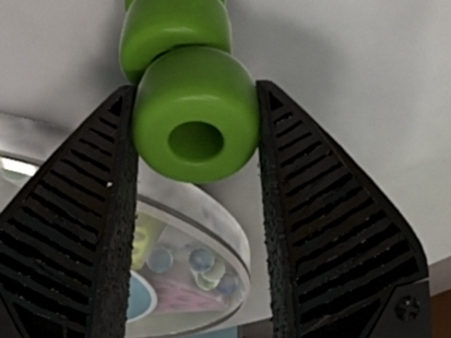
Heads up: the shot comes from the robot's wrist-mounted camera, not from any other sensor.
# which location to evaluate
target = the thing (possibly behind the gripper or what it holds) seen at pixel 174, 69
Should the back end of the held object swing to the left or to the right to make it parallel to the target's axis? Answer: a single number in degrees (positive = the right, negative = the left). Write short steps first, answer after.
Leading end at (197, 90)
10 mm back along its center line: (196, 116)
If it were straight, that would be at (196, 123)
The difference has a component of 0.0 px to the left
At about 4.46 px/mm, that's 0.0 / 4.46 = 0.0 mm
Its back end leans asin(0.0 / 10) = 0° that way
Answer: 0
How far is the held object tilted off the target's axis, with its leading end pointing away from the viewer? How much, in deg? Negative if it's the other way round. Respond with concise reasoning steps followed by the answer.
If it were straight, the held object would be seen about 47° from end-on
It's seen about 36° from end-on
Its back end leans 47 - 36 = 11° toward the viewer, so its leading end points away from the viewer
Answer: 11
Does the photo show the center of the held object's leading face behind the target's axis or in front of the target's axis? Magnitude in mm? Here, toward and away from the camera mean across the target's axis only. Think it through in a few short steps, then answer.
Leading end at (197, 90), target at (174, 69)
Gap along the axis ≈ 3.6 mm
Pushed straight on, it lands at (197, 79)
Its miss has a component of 9.3 px away from the viewer
Scale that way ≈ 2.88 px/mm
Offset = 9.3 / 2.88 = 3.2 mm
Answer: 3.2 mm behind
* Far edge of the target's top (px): (173, 105)
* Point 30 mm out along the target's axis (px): (165, 174)
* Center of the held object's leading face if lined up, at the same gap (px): (173, 80)
